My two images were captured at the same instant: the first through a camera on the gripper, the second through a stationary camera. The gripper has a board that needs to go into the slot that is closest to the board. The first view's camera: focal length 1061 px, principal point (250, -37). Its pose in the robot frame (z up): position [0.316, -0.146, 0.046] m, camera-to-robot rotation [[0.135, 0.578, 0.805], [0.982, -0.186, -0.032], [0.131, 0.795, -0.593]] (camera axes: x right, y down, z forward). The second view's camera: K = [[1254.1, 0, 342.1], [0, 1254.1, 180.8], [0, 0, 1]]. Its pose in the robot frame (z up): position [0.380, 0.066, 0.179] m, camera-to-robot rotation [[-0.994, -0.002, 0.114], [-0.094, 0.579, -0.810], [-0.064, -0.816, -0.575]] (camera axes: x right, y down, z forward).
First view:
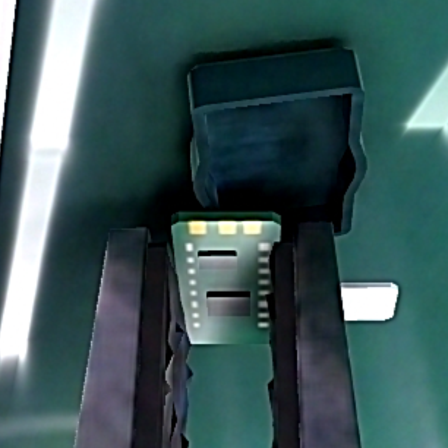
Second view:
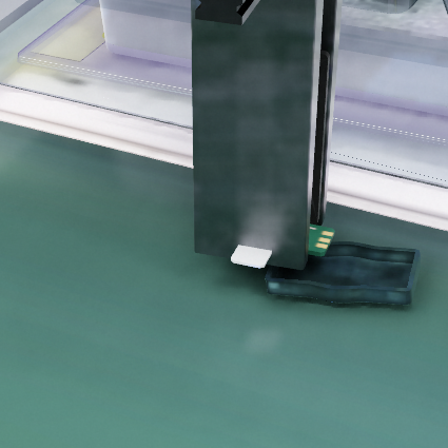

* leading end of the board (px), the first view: (228, 278)
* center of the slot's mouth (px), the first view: (280, 178)
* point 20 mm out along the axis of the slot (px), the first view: (314, 388)
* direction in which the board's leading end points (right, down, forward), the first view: [0.00, -0.73, 0.69]
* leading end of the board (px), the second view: (269, 233)
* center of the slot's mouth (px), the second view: (343, 264)
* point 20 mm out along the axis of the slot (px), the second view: (337, 192)
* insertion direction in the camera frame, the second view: [0.06, 0.82, 0.58]
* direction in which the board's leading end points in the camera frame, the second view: [-0.08, 0.87, 0.49]
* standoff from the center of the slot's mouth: 2 mm
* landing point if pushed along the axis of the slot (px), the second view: (270, 241)
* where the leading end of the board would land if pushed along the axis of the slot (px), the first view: (225, 257)
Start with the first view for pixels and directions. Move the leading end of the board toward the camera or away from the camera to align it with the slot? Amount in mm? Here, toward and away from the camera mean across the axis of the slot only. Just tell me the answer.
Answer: toward, 18 mm
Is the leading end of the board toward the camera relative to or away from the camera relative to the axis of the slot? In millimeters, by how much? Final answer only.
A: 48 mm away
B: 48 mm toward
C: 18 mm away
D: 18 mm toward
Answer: C
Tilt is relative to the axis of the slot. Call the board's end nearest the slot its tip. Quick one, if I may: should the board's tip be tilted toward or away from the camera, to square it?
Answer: Toward
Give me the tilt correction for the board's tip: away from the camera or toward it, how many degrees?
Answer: Toward the camera, 7°
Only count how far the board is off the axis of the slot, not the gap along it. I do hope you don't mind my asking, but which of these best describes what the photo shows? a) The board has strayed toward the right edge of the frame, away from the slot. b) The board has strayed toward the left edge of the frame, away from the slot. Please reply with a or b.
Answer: b
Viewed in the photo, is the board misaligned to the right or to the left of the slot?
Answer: Left
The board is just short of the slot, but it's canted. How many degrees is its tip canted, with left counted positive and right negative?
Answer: -7°
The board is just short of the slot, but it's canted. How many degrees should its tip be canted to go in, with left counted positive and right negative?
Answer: +7°
